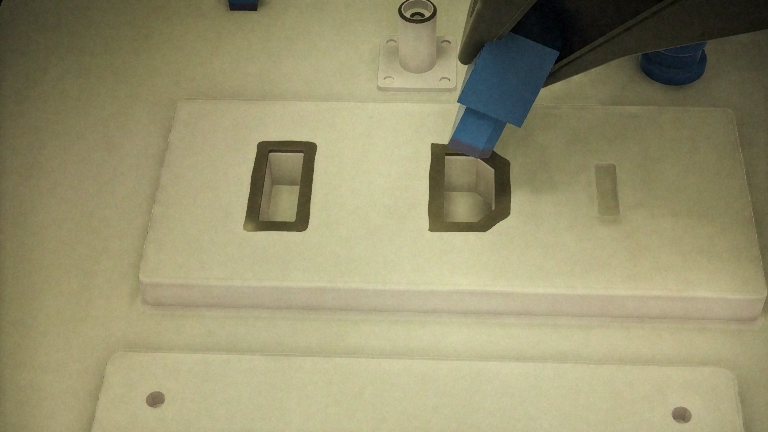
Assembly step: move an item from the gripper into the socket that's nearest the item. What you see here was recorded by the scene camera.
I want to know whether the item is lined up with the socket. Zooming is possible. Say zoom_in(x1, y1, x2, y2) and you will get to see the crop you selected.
zoom_in(280, 0, 640, 360)
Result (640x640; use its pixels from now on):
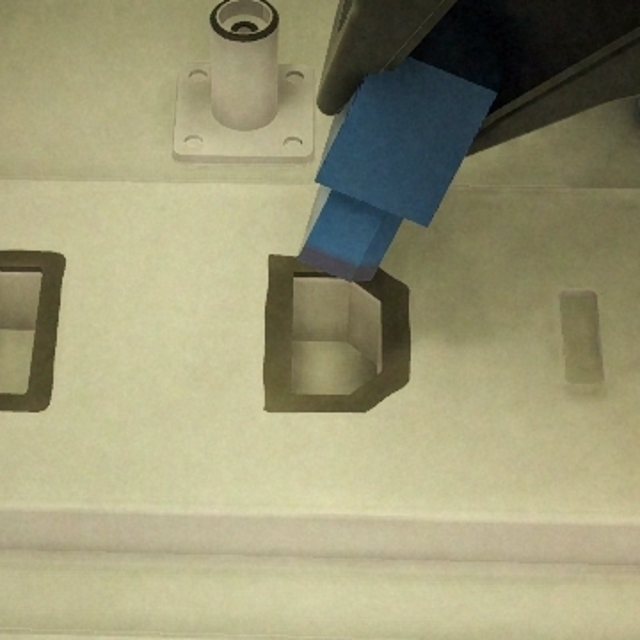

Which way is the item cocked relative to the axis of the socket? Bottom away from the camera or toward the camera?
Toward

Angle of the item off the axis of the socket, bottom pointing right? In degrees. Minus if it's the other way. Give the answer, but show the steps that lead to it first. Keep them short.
Bottom at (342, 238)
20 mm back along its center line: (418, 82)
If it were straight, that would be at (348, 96)
The difference has a component of 70.3 px right
At about 9.98 px/mm, that's 70.3 / 9.98 = 7.0 mm
Its tail end leans asin(7.0 / 20) = 20° that way, so its bottom points left
Answer: -20

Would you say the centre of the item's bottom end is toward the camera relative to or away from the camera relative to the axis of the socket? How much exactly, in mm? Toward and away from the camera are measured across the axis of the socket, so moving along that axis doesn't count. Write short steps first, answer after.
Bottom at (342, 238), socket at (336, 332)
Gap along the axis ≈ 14.9 mm
Pushed straight in, it lands at (338, 333)
Its miss has a component of 0.9 px toward the camera
Scale that way ≈ 6.62 px/mm
Offset = 0.9 / 6.62 = 0.1 mm
Answer: 0.1 mm toward

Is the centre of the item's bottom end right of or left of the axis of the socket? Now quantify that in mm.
0.2 mm right
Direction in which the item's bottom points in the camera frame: [-0.35, 0.76, 0.55]
